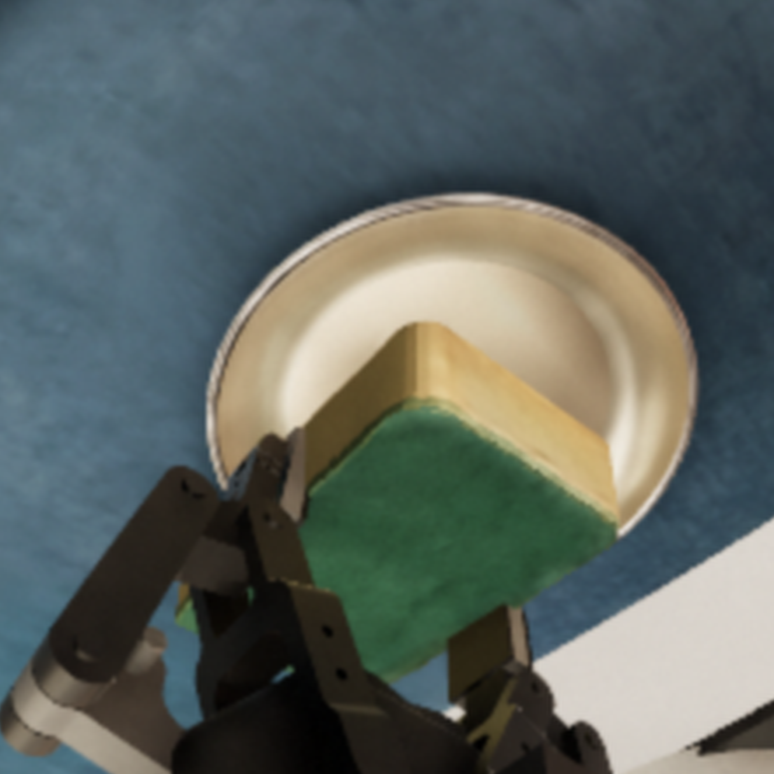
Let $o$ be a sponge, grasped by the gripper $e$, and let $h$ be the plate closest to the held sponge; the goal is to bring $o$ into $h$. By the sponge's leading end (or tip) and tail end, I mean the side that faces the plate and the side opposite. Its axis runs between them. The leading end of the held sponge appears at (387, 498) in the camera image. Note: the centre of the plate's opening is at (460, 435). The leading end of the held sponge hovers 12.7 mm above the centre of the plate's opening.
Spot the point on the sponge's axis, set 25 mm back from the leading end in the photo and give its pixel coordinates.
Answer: (384, 572)

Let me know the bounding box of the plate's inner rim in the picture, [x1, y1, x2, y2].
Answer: [217, 207, 688, 599]

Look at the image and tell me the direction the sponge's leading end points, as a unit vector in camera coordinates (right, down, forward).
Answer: [0.02, -0.79, 0.62]

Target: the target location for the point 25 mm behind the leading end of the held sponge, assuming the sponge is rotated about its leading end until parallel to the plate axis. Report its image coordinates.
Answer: (393, 563)

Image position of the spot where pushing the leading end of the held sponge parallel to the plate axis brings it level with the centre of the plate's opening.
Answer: (384, 470)

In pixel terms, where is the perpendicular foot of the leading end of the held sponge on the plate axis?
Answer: (466, 463)

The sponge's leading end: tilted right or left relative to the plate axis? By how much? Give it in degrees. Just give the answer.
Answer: right, 6.2 deg

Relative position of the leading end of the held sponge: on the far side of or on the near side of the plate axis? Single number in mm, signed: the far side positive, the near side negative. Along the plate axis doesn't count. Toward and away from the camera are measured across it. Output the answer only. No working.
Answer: 8.1

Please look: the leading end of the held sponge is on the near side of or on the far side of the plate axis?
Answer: far side

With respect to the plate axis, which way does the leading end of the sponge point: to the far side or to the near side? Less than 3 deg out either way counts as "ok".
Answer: near side

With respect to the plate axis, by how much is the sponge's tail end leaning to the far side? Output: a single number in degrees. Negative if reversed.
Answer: 7.0

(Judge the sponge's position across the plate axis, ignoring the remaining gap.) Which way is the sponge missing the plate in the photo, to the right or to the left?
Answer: It's missing it to the left.
